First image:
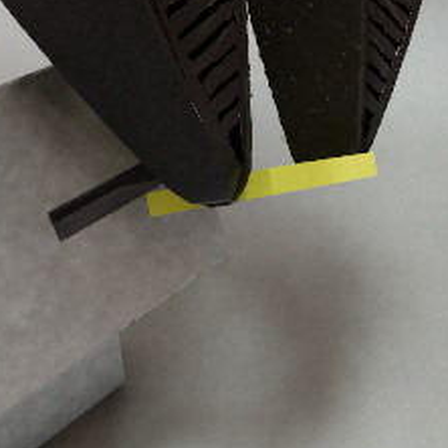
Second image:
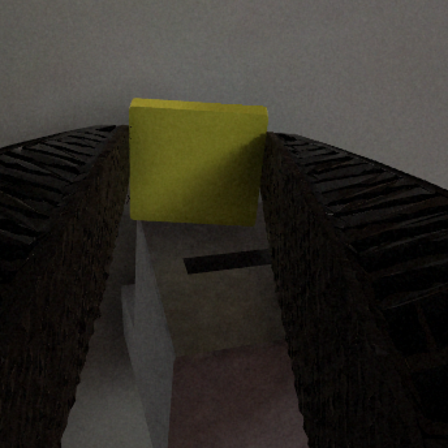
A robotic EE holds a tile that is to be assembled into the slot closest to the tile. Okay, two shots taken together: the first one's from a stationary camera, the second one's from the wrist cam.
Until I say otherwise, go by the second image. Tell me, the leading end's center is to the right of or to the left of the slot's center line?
left
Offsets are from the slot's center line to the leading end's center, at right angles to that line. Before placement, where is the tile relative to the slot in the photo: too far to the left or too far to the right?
It's too far to the left.
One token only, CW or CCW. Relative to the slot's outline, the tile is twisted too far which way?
CW
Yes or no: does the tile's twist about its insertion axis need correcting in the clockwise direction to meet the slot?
No
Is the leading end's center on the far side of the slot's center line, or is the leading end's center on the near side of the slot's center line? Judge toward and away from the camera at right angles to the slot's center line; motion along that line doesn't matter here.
far side
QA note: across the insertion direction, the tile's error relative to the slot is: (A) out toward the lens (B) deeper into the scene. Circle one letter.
B
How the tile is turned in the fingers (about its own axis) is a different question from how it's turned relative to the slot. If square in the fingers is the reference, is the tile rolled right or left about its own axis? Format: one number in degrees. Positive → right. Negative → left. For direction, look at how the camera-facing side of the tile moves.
-1
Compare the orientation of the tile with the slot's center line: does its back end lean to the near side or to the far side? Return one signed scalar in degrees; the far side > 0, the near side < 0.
-1
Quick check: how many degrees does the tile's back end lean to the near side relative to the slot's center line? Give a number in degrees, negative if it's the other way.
1
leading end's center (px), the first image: [203, 195]
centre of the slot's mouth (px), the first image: [115, 193]
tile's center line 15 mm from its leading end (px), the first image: [273, 182]
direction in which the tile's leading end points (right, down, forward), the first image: [-0.70, 0.08, 0.71]
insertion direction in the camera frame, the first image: [-0.69, 0.06, 0.72]
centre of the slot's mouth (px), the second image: [247, 258]
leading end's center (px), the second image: [193, 217]
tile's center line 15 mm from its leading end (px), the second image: [196, 154]
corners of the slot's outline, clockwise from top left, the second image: [182, 258], [301, 244], [310, 259], [187, 274]
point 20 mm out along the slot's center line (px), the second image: [259, 176]
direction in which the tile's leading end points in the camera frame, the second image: [-0.07, 0.88, 0.48]
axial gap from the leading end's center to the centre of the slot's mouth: 7.4 mm
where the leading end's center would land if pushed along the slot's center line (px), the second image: [190, 246]
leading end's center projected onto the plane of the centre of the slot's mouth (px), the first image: [172, 200]
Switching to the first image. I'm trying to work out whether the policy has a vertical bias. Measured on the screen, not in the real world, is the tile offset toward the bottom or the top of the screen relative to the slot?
Bottom
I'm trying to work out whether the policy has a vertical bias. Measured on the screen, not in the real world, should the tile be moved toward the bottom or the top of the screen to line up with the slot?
Top
